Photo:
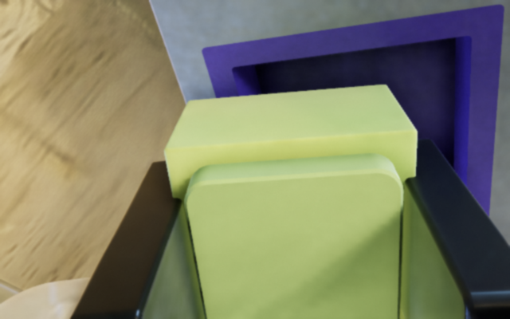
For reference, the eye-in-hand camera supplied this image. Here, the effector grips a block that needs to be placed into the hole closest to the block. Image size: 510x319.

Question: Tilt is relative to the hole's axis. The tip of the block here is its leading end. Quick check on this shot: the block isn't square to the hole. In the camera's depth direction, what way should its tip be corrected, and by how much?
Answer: Toward the camera, 13°
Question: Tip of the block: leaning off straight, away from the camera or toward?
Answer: Away
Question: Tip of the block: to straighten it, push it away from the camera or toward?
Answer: Toward
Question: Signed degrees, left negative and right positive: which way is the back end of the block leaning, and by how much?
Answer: +7°
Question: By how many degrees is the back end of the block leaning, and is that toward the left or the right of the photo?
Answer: 7°, toward the right.
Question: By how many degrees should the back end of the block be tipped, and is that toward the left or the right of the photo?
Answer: 7°, toward the left.
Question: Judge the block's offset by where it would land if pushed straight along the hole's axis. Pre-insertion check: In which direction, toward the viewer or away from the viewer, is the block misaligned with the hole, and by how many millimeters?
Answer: Away from the viewer, 3.7 mm
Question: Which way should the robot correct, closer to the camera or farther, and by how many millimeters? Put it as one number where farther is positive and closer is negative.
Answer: -3.7 mm
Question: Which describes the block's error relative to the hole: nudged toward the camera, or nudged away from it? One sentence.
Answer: It's nudged away from the camera.
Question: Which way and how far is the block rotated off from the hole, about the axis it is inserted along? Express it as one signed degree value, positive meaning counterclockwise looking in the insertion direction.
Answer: -6°
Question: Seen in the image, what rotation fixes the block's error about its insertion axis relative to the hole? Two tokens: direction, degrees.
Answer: anticlockwise 6
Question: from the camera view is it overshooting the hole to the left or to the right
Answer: to the left
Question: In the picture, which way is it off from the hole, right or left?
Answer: left
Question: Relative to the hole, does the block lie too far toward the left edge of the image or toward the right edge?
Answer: It lies too far toward the left edge.
